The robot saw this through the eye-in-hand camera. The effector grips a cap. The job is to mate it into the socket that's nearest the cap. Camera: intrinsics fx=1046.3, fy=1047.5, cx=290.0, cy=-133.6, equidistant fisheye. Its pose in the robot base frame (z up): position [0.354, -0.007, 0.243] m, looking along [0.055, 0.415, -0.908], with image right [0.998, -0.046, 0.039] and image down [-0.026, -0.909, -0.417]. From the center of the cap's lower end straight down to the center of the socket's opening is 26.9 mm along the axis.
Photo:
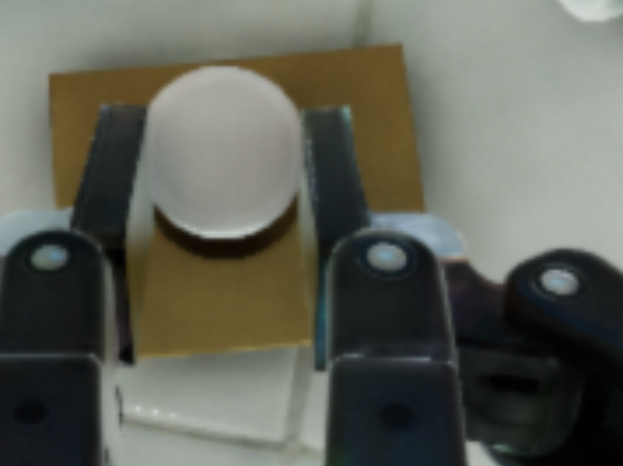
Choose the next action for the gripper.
Tilt the cap's back end 2.8 degrees up in the image, pivoting on its bottom. Then guide it straight in.
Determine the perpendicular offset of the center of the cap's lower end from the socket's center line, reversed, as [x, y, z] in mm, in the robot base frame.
[-0.4, 0.6, 0.0]
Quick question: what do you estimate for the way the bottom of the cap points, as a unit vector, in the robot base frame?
[-0.02, 0.05, -1.00]
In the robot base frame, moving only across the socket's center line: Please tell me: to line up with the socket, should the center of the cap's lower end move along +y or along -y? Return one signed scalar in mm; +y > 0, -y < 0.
1
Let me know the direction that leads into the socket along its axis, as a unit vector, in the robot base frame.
[0.00, 0.00, -1.00]
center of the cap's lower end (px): (222, 157)
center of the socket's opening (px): (223, 176)
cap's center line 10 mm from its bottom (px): (222, 150)
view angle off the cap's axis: 6.0 degrees
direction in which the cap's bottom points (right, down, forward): [-0.06, 0.37, 0.93]
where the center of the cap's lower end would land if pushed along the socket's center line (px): (225, 179)
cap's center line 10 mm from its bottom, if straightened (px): (220, 147)
